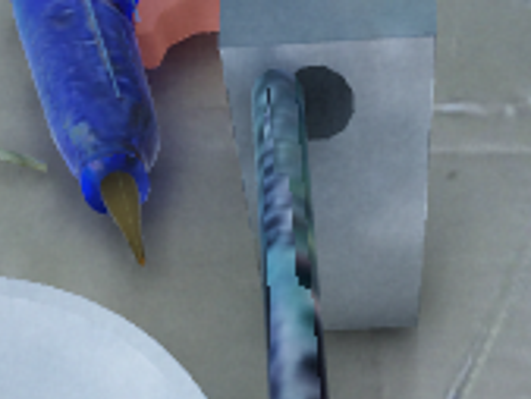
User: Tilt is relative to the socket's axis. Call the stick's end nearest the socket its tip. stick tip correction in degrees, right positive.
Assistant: 4
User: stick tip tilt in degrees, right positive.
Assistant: -4
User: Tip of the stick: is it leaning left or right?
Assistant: Left.
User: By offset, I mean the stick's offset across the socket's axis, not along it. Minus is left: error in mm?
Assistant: -7.6 mm
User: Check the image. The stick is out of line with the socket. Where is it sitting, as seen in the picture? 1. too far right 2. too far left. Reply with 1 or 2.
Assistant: 2
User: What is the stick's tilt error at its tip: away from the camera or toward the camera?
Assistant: The tip is off by 3° away from the camera.
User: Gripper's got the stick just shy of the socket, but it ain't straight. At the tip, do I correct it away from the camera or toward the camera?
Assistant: Toward
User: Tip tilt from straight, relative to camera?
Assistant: 3° away from the camera.
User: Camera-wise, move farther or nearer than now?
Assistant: Farther
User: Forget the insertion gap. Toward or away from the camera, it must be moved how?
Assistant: Away from the camera
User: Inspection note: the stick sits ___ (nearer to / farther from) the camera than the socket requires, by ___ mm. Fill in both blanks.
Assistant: Nearer to, 1.9 mm
